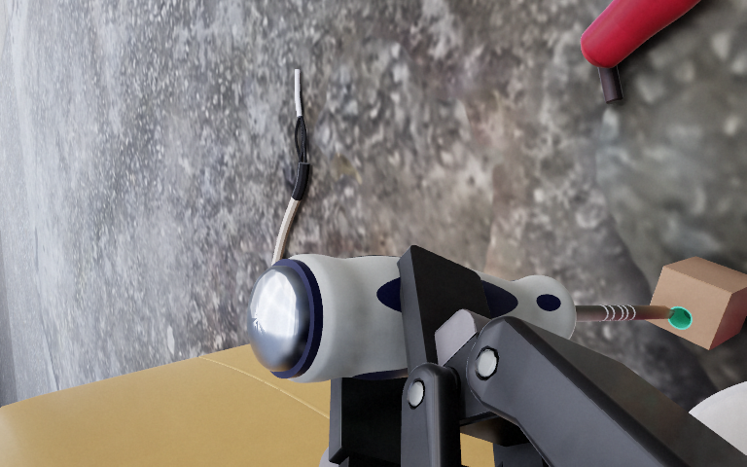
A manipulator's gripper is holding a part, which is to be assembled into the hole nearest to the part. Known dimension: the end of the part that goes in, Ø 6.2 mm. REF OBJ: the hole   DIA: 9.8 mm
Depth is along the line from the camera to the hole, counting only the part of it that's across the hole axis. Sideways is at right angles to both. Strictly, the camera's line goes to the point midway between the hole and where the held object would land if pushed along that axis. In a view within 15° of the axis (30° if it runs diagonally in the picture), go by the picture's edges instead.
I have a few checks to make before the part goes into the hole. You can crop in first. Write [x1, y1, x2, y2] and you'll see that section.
[620, 240, 720, 340]
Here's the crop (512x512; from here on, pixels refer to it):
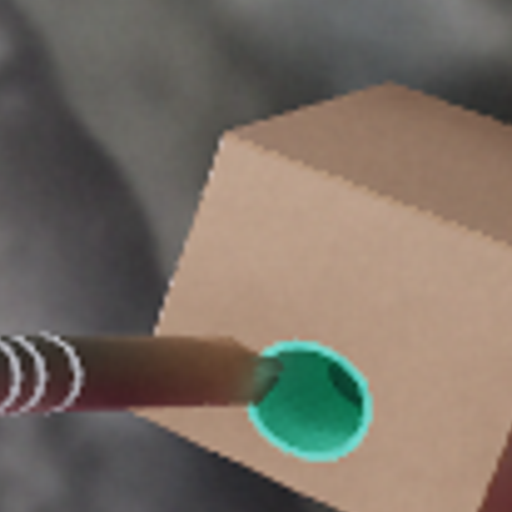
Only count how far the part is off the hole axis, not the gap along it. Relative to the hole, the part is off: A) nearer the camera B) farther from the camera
A
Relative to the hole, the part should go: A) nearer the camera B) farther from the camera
B
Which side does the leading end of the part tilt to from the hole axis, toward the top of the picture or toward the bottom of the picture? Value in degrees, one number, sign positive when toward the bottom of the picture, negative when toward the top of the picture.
+9.1
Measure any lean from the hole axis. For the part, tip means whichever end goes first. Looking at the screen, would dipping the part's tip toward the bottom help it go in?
No
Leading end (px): [277, 370]
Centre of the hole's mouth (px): [307, 400]
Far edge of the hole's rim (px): [260, 421]
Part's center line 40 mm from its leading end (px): [67, 373]
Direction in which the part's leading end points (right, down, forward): [0.78, 0.08, 0.62]
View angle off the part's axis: 22.4°
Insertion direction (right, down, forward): [0.77, -0.09, 0.63]
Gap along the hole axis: 9.4 mm
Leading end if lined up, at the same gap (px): [264, 420]
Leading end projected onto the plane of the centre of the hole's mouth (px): [319, 351]
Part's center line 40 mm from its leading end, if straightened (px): [72, 460]
